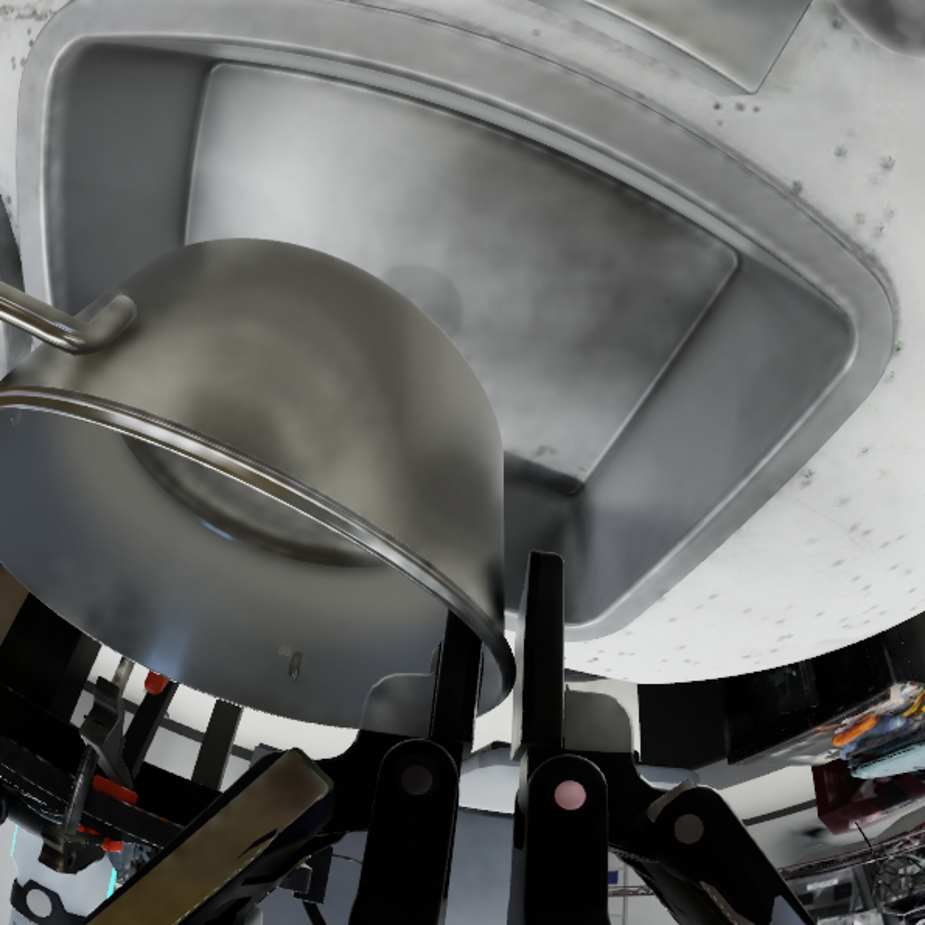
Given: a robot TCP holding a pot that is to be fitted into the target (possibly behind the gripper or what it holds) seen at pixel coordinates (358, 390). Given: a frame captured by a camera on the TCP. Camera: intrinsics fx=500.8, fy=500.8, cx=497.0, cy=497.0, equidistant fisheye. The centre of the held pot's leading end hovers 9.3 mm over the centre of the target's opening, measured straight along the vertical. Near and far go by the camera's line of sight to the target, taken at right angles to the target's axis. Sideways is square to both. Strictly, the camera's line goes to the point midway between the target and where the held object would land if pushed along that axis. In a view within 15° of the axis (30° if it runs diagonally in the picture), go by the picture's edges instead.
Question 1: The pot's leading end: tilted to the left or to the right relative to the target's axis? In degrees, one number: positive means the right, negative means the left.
-3
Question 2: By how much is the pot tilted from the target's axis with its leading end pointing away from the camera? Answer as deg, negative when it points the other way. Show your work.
Leading end at (288, 428)
50 mm back along its center line: (216, 588)
If it were straight, that would be at (208, 578)
The difference has a component of 6.2 px further from the camera
At about 1.93 px/mm, that's 6.2 / 1.93 = 3.2 mm
Its tail end leans asin(3.2 / 50) = 4° that way, so its leading end points nearer to the camera
Answer: -4
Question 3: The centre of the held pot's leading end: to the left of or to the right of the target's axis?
Left
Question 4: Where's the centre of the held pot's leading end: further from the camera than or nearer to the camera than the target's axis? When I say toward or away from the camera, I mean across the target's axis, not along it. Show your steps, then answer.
Leading end at (288, 428), target at (358, 390)
Gap along the axis ≈ 9.3 mm
Pushed straight in, it lands at (300, 408)
Its miss has a component of 44.6 px further from the camera
Scale that way ≈ 2.74 px/mm
Offset = 44.6 / 2.74 = 16.3 mm
Answer: Further
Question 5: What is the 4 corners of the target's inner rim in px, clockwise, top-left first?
(53, 40), (875, 333), (583, 630), (84, 461)
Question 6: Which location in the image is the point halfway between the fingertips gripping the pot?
(505, 576)
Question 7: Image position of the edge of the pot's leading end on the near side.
(369, 282)
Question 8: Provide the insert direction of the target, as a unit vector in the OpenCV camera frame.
[0.08, -0.71, 0.70]
